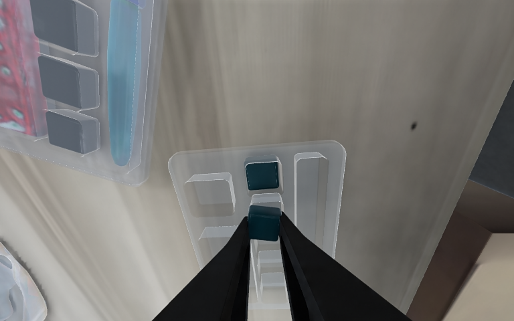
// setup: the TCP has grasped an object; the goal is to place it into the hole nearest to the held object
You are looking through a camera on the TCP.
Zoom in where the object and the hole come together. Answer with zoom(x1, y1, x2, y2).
zoom(220, 160, 320, 260)
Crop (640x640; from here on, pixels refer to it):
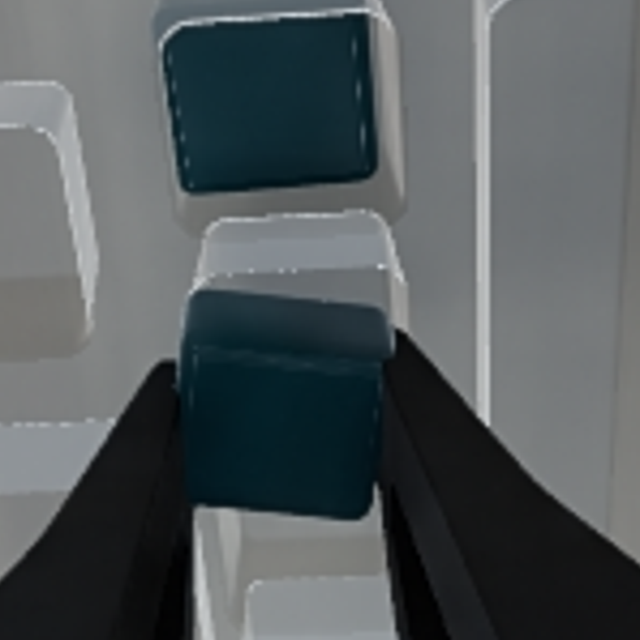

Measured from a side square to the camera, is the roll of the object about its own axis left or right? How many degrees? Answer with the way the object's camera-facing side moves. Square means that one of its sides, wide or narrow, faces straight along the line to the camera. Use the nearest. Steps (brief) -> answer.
Across its leading end, its midline runs from (180, 360) to (376, 380)
Square to the camera, that would run from (180, 369) to (377, 371)
So it's rolled about 7° right
Answer: Right, 7°

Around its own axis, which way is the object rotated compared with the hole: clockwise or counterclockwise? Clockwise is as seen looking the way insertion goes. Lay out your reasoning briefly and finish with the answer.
Across its leading end, its midline runs from (180, 360) to (376, 380)
Matched to the hole, that would run from (181, 375) to (377, 365)
So it's rolled about 11° clockwise
Answer: Clockwise
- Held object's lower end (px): (278, 370)
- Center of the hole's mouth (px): (303, 365)
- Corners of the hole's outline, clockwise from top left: (184, 279), (408, 267), (414, 447), (206, 456)
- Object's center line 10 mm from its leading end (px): (279, 440)
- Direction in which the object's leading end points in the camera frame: [0.03, -0.34, 0.94]

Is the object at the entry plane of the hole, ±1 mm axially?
Yes
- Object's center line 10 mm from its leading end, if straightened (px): (279, 443)
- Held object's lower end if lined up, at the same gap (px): (303, 370)
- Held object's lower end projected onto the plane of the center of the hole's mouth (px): (278, 365)
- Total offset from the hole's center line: 2.5 mm
